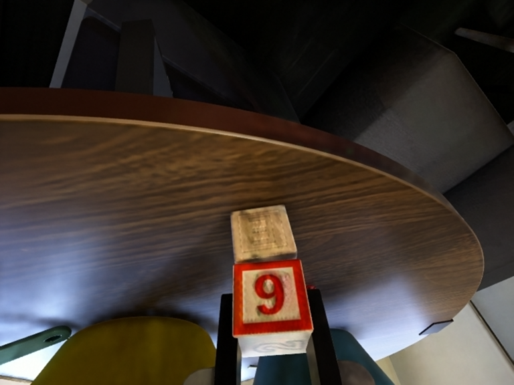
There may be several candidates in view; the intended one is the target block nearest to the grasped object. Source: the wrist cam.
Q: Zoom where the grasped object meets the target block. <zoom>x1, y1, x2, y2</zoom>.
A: <zoom>190, 200, 340, 350</zoom>
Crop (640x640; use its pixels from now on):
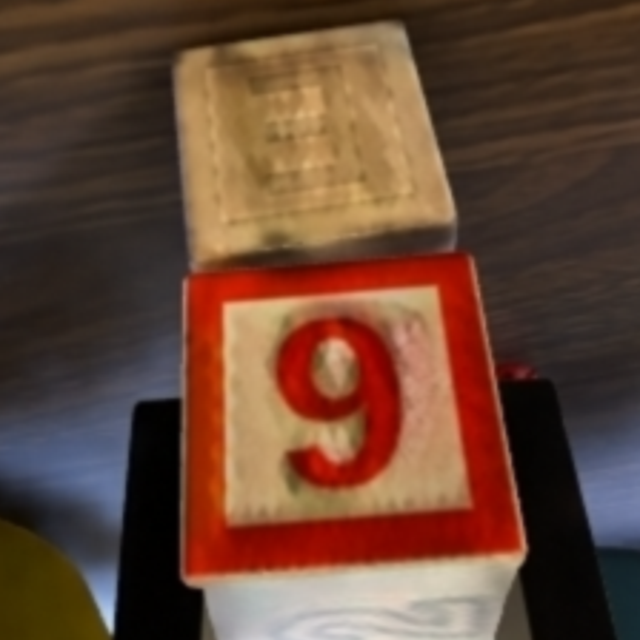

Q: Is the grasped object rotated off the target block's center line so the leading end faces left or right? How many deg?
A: right, 5°

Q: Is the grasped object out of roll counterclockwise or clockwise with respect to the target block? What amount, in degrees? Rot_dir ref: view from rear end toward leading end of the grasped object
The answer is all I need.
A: 0°

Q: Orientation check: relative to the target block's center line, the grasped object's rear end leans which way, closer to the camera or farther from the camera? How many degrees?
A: closer, 1°

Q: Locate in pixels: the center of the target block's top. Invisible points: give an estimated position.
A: (329, 305)

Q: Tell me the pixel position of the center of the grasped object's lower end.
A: (331, 326)

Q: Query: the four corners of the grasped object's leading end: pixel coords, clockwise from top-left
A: (181, 266), (472, 245), (459, 377), (213, 395)

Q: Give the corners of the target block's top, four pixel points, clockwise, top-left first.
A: (184, 262), (461, 219), (451, 342), (216, 379)

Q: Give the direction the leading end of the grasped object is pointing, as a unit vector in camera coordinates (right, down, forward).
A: [-0.05, -0.72, 0.70]

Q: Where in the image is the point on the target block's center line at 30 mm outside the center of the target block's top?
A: (379, 595)

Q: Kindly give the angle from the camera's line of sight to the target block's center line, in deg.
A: 63°

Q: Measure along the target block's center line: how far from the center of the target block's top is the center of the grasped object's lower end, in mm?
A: 2.4 mm

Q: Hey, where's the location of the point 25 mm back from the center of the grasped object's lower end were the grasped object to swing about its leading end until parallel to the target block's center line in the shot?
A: (373, 567)

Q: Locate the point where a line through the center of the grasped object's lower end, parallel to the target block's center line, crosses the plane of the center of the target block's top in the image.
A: (328, 307)
